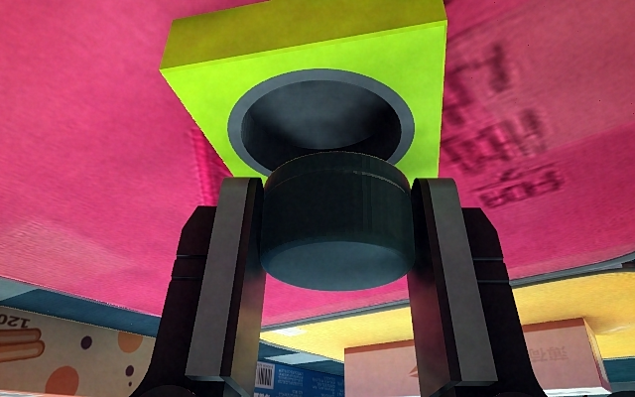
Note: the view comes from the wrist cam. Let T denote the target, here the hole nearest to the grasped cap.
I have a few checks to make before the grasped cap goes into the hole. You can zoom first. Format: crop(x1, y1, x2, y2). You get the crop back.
crop(110, 0, 430, 320)
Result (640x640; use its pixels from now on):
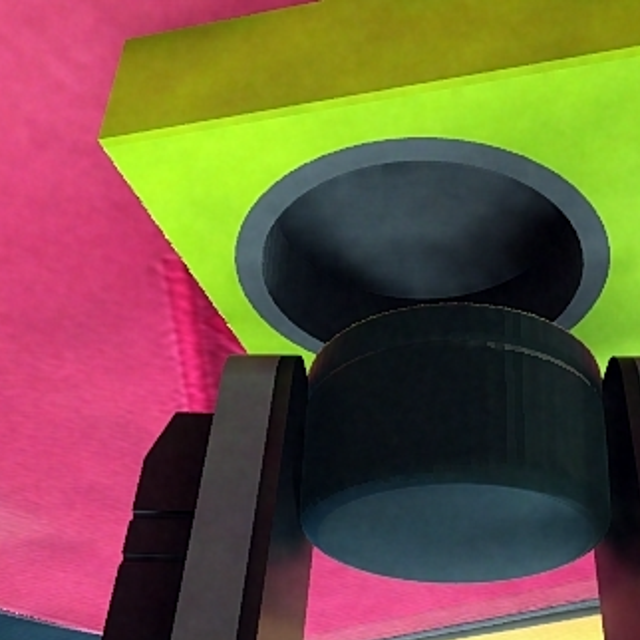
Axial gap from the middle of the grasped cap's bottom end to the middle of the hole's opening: 11.5 mm
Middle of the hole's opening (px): (422, 279)
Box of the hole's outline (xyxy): [261, 161, 583, 364]
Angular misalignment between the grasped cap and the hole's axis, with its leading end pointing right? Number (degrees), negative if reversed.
0.7
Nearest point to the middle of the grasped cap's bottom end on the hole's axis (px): (421, 366)
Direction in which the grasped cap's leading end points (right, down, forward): [0.02, -0.86, 0.50]
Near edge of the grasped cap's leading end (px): (455, 299)
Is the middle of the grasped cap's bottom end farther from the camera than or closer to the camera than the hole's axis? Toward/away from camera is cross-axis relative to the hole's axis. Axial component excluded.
Farther
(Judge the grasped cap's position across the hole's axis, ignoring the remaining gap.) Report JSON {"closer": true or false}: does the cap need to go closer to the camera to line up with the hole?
{"closer": true}
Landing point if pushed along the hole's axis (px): (451, 302)
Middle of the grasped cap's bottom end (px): (453, 387)
